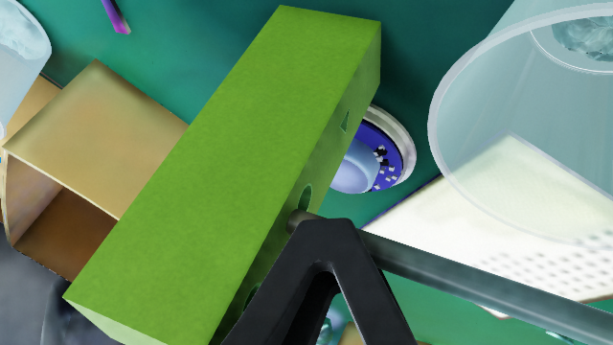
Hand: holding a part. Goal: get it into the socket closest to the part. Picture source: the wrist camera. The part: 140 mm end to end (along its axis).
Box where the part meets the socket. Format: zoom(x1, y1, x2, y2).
zoom(230, 160, 360, 290)
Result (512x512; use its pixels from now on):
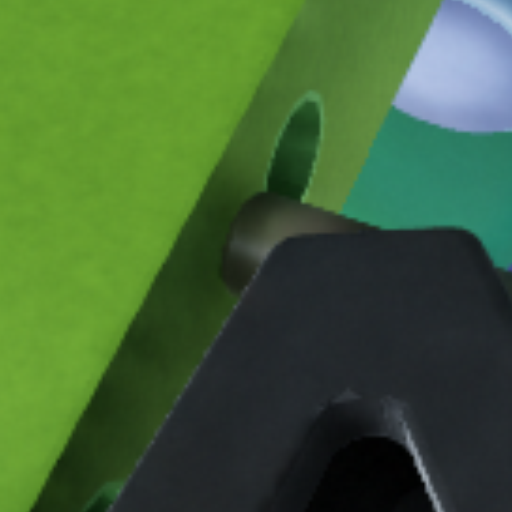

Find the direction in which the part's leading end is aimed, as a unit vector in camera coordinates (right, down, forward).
[-0.87, -0.26, 0.42]

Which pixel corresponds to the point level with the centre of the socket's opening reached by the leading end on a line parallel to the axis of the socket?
(229, 236)

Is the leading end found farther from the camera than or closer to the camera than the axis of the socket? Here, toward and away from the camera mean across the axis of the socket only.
Closer

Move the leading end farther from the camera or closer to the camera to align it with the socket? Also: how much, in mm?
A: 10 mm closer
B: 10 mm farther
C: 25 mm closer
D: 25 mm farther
B

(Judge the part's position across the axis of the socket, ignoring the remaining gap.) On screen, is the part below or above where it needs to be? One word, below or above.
below

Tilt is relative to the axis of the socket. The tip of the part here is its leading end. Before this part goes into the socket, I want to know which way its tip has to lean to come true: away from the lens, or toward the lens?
Toward the lens

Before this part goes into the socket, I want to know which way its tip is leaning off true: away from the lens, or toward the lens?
Away from the lens
